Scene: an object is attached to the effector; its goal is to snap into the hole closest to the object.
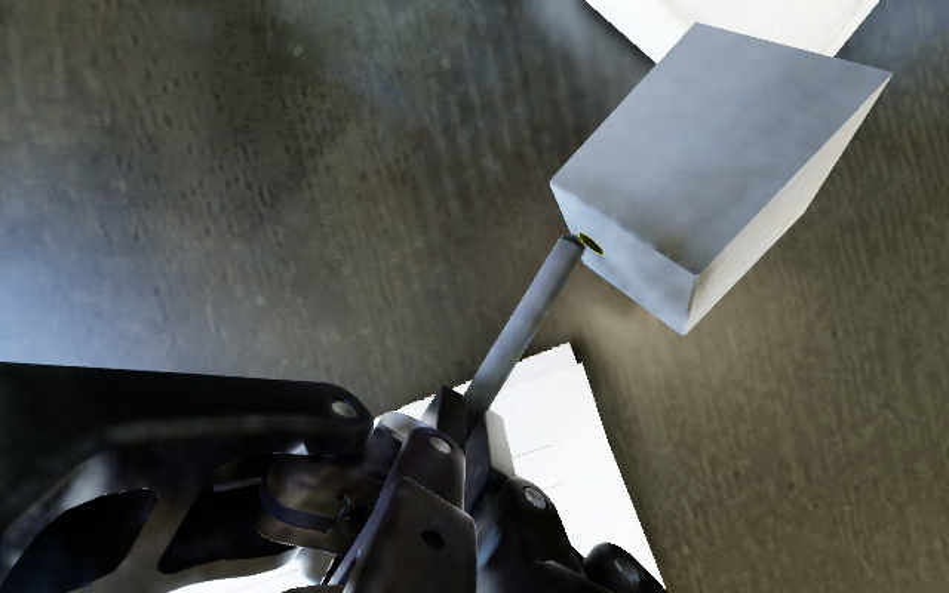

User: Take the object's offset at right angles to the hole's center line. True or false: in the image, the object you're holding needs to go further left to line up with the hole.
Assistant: False
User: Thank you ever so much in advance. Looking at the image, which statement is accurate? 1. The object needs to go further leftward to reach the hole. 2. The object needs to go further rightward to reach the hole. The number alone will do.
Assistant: 2
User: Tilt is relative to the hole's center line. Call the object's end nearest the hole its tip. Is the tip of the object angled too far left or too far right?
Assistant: Too far left
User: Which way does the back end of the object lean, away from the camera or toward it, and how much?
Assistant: Toward the camera, 5 degrees.
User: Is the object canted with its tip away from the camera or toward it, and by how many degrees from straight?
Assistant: Tip away from the camera, 5°
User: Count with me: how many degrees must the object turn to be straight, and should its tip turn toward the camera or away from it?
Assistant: 5 degrees, toward the camera.
